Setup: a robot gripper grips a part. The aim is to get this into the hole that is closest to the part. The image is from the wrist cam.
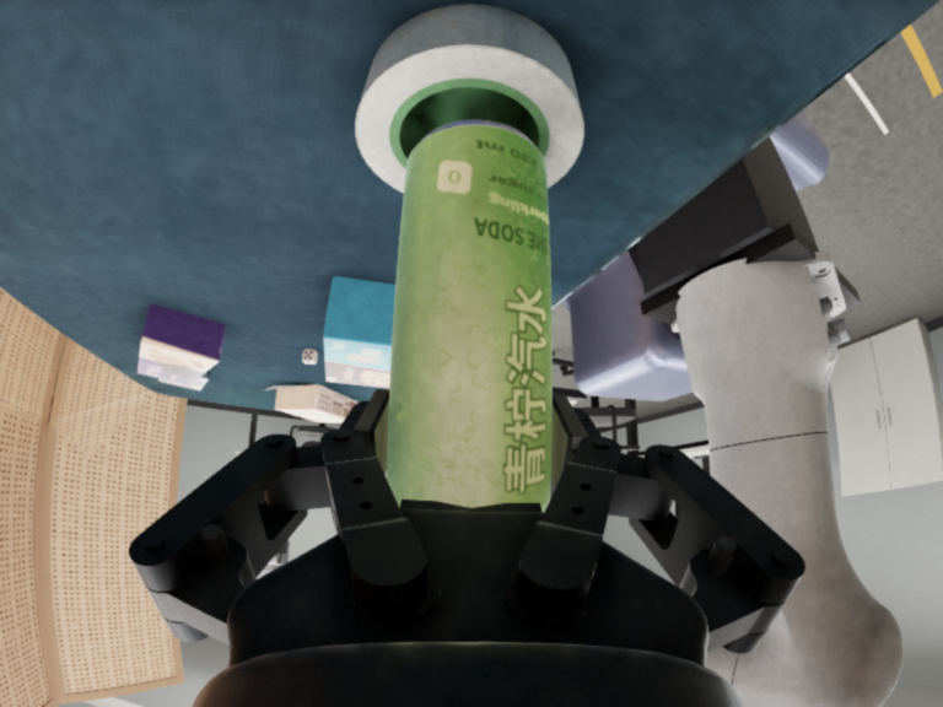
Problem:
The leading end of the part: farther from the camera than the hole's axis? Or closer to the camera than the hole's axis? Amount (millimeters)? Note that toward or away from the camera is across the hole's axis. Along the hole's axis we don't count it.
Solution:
Farther, 4 mm

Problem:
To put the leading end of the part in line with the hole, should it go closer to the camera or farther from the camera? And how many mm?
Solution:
Closer, 4 mm

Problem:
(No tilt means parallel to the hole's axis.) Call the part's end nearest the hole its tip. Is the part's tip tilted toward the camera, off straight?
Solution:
Yes.

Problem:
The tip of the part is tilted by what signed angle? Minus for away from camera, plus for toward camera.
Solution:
+9°

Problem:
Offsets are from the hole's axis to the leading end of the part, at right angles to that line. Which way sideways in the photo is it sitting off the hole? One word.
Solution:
right

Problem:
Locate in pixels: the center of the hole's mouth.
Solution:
(469, 141)

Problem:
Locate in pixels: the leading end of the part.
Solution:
(476, 156)

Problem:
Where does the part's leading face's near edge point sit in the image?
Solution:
(478, 117)

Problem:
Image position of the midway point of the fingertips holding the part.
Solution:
(470, 419)

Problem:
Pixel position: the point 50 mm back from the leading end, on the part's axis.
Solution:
(474, 266)

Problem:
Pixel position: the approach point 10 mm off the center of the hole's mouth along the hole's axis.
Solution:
(468, 158)

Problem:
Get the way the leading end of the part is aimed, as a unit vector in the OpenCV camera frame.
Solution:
[0.02, -0.99, 0.16]

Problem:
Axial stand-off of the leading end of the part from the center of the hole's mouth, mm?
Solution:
5 mm

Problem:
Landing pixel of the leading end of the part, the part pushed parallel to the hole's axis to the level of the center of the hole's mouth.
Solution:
(476, 147)

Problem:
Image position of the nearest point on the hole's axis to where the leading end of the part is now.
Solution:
(469, 150)

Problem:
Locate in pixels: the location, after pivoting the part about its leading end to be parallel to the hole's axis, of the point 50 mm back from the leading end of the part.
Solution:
(475, 257)
